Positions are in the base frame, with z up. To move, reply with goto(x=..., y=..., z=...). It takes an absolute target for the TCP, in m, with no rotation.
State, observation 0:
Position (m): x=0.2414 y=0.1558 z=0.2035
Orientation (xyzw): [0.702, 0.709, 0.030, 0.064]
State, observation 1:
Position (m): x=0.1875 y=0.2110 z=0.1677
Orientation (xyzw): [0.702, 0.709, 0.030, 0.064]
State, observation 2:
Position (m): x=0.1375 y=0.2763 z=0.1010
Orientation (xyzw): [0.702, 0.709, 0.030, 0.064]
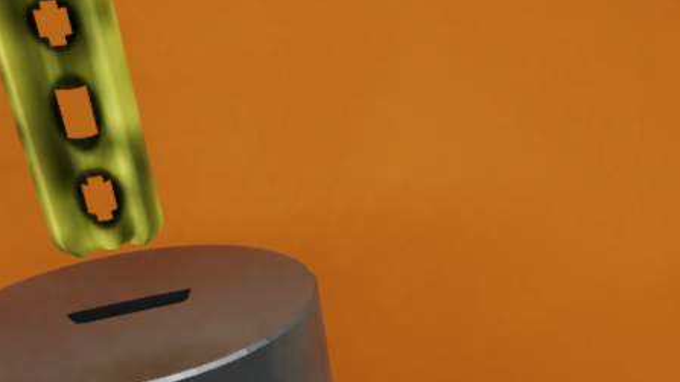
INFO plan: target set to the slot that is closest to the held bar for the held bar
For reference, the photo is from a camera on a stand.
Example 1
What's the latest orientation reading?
[0.702, 0.709, 0.030, 0.064]
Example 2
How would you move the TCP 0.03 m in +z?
goto(x=0.1375, y=0.2763, z=0.1310)
